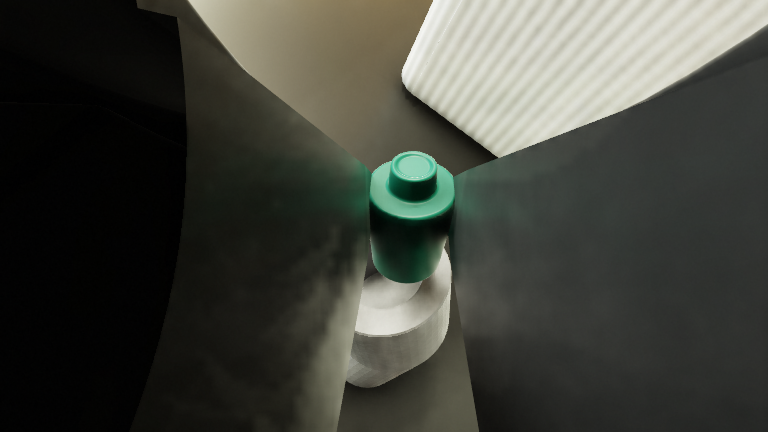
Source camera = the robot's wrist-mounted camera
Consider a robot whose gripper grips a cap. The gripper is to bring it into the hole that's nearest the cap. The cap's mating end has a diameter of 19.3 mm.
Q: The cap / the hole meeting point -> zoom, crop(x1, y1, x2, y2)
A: crop(320, 80, 570, 330)
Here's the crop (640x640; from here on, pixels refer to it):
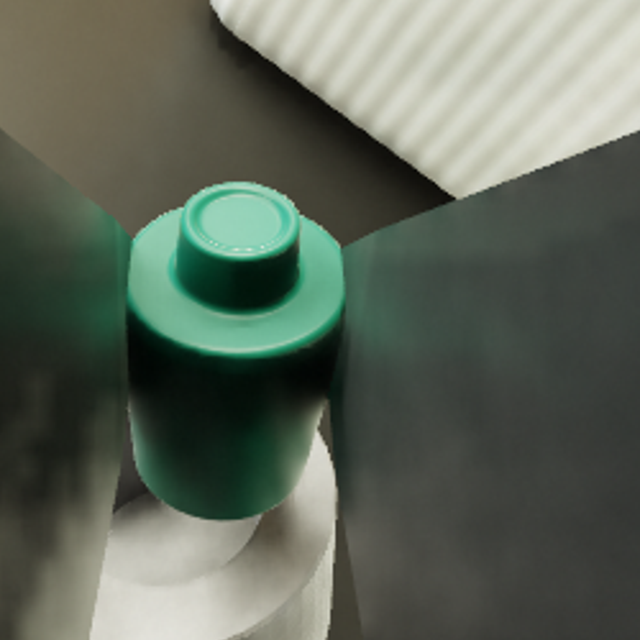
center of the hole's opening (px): (161,489)
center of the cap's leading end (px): (220,451)
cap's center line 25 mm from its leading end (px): (232,260)
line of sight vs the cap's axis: 38.1 degrees
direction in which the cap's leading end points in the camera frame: [0.00, 0.69, 0.72]
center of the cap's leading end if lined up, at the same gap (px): (154,450)
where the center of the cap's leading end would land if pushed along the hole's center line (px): (224,490)

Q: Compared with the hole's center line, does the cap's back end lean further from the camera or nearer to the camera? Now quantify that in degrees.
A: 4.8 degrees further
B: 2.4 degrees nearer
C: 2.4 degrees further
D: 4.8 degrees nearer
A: A

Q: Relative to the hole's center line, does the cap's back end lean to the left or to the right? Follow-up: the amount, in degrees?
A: right, 6.4 degrees

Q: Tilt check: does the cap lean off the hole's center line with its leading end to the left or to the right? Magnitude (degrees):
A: left, 6.4 degrees

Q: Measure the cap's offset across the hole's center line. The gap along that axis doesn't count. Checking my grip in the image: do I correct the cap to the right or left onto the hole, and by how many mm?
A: Left, 6.4 mm

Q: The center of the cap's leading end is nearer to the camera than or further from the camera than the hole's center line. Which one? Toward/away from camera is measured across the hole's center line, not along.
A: nearer

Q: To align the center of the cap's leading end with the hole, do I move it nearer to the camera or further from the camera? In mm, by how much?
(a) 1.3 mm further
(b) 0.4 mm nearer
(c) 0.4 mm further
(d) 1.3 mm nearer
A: a
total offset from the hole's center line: 6.6 mm
